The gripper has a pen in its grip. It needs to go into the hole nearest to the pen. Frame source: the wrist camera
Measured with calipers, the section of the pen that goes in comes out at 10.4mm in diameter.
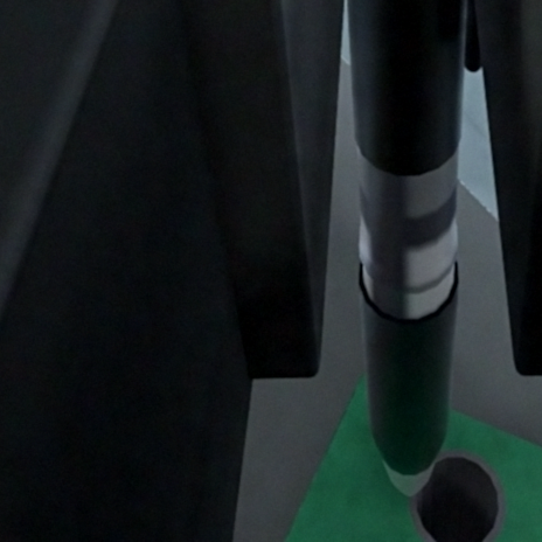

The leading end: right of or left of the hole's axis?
left
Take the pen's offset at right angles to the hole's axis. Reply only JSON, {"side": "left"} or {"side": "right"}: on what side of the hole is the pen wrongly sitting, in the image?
{"side": "left"}
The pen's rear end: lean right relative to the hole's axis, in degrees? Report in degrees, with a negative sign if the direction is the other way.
0
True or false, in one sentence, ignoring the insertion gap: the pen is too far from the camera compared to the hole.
False, it is not too far from the camera.
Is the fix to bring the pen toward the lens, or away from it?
Away from the lens, 0.9 mm.
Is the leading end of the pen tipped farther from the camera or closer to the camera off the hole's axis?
farther
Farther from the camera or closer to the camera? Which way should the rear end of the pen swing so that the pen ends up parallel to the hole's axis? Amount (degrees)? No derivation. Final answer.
farther, 8°
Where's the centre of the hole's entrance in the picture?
(457, 501)
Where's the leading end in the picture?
(409, 486)
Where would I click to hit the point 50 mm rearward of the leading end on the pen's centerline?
(408, 283)
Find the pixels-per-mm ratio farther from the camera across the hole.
7.9
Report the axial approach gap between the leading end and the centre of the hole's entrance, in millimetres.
4.2 mm
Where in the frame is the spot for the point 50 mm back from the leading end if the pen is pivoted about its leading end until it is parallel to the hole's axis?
(415, 227)
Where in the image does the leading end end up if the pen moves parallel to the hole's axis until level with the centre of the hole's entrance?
(409, 504)
